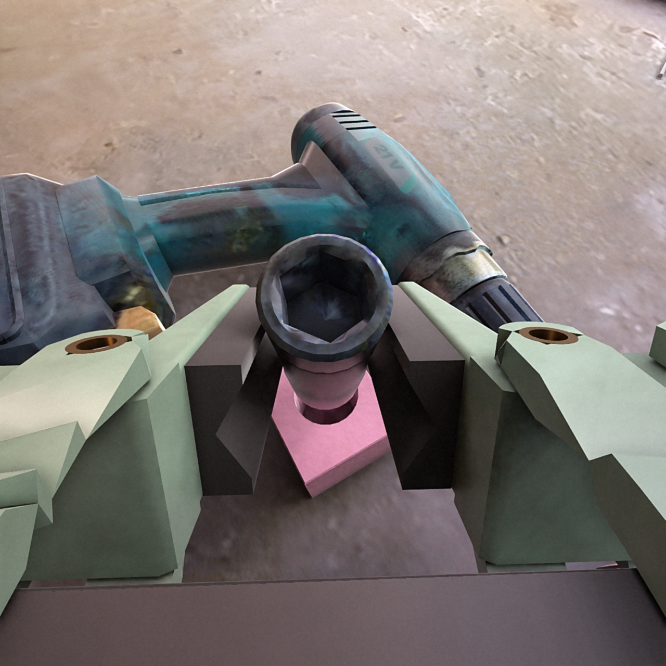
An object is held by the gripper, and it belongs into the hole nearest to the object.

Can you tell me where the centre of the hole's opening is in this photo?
(326, 393)
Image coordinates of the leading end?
(325, 375)
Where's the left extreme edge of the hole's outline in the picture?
(293, 397)
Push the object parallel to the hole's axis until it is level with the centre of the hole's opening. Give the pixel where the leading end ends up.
(327, 392)
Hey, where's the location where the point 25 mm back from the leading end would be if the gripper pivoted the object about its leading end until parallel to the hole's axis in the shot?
(321, 340)
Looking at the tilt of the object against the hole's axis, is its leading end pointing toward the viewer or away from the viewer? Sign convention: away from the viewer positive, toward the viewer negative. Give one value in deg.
13
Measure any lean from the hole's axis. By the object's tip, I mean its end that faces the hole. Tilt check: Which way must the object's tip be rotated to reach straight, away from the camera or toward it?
The tip must be rotated 13° toward the camera.
